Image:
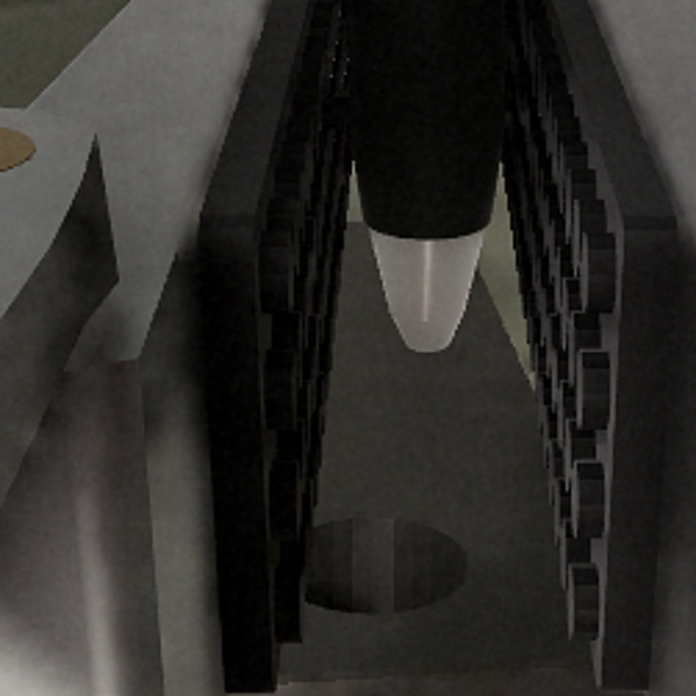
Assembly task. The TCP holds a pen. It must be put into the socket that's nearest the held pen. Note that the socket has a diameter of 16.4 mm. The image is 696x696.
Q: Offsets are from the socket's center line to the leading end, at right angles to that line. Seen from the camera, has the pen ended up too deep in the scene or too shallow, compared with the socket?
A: Too shallow

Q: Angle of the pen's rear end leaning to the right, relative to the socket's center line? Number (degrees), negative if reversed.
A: -1
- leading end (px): (427, 345)
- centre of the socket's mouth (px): (372, 563)
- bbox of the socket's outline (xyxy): [273, 517, 470, 614]
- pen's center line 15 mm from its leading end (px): (427, 156)
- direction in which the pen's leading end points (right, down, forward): [-0.01, 0.90, 0.43]
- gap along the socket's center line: 20.9 mm
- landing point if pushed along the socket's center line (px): (422, 579)
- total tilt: 1°
